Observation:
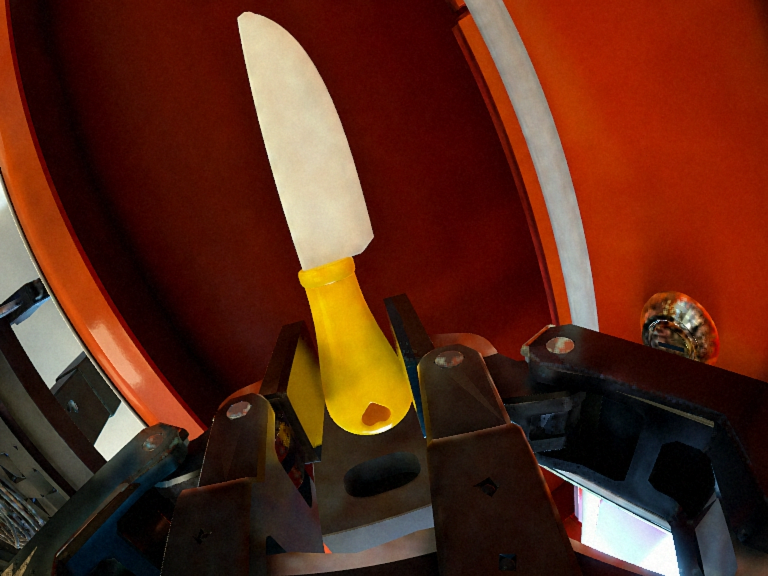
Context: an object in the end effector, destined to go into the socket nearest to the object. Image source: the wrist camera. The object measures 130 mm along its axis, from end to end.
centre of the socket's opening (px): (381, 473)
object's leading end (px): (379, 426)
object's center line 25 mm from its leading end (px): (357, 363)
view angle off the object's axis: 51°
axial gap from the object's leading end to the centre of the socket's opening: 18 mm

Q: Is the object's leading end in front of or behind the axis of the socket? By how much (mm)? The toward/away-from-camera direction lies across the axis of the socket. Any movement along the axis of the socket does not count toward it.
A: 5 mm behind

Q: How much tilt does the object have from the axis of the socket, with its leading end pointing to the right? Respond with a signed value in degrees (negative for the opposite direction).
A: 0

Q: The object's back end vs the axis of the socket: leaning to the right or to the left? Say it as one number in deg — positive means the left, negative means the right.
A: 0

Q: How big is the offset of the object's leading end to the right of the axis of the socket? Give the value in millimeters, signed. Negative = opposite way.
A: 5

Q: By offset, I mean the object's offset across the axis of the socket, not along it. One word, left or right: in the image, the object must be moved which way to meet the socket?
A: left

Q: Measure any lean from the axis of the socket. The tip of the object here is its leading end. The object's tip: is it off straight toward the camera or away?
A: Toward, by 2°.

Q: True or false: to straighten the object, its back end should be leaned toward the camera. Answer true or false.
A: true
